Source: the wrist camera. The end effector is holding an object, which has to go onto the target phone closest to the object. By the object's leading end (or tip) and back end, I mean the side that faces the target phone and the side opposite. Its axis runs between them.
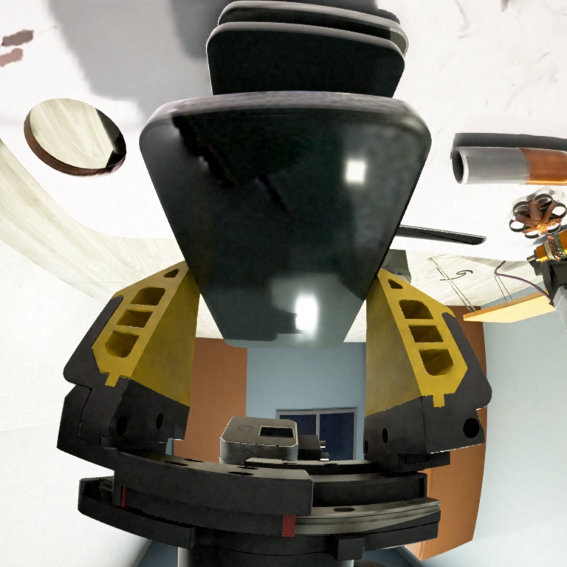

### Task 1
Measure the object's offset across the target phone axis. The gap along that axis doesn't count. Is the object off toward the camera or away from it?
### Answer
toward

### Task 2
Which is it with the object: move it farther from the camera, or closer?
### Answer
Move it farther from the camera, 4 mm.

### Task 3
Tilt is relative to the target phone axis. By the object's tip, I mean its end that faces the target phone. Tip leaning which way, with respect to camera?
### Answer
Away from the camera.

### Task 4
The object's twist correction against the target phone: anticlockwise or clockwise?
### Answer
The twist correction is clockwise.

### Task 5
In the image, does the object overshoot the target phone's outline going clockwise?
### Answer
No.

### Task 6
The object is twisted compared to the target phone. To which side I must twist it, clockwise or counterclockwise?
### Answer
Clockwise

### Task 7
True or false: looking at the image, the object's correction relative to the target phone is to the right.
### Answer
True
